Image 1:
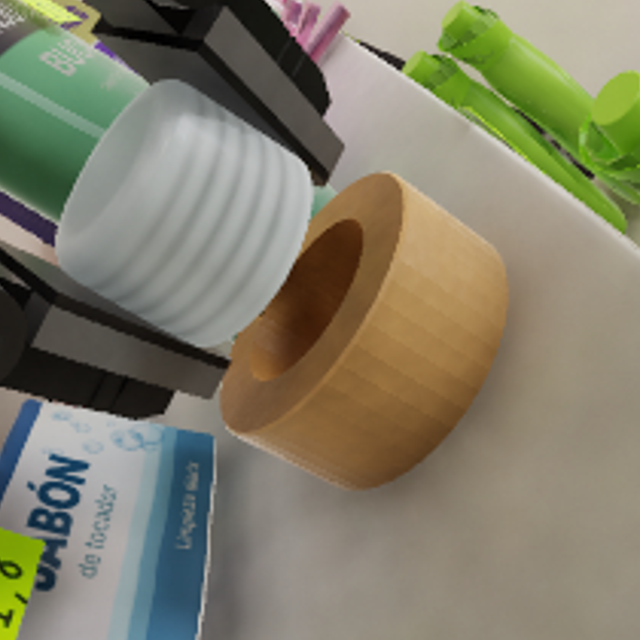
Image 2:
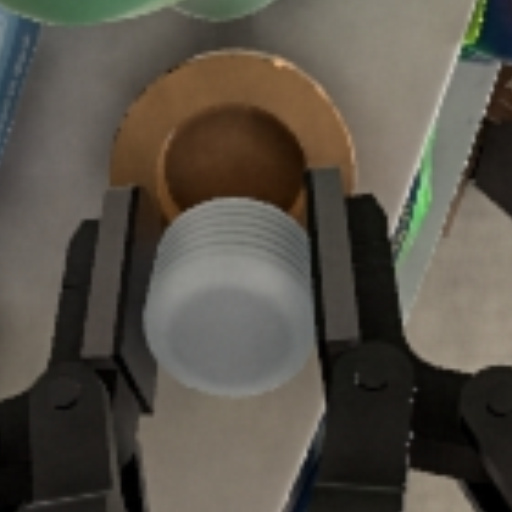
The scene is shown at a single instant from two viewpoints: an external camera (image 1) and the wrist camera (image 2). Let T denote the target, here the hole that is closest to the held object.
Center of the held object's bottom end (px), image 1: (239, 248)
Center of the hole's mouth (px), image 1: (304, 297)
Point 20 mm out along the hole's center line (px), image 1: (204, 234)
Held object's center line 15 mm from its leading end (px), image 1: (152, 196)
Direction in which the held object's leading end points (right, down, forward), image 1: [0.77, 0.50, 0.41]
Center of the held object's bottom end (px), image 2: (236, 268)
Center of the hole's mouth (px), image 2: (231, 179)
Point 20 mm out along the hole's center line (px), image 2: (226, 200)
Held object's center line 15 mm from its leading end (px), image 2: (230, 312)
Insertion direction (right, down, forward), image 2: [0.02, -0.16, 0.99]
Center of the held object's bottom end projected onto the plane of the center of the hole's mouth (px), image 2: (239, 244)
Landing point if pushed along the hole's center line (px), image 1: (333, 308)
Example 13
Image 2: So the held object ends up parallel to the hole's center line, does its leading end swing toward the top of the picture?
No
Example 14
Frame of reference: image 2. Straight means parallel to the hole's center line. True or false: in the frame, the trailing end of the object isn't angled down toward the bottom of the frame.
False
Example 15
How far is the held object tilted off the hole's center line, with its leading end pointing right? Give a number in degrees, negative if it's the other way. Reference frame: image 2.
2
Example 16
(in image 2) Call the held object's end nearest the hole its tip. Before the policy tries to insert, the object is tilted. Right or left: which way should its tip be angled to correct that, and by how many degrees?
Left, 2 degrees
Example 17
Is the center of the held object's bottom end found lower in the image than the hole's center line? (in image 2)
Yes
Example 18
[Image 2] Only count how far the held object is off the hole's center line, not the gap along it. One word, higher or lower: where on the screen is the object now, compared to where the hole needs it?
lower
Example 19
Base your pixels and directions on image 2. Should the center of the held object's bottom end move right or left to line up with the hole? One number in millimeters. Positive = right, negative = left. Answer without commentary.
-1.5
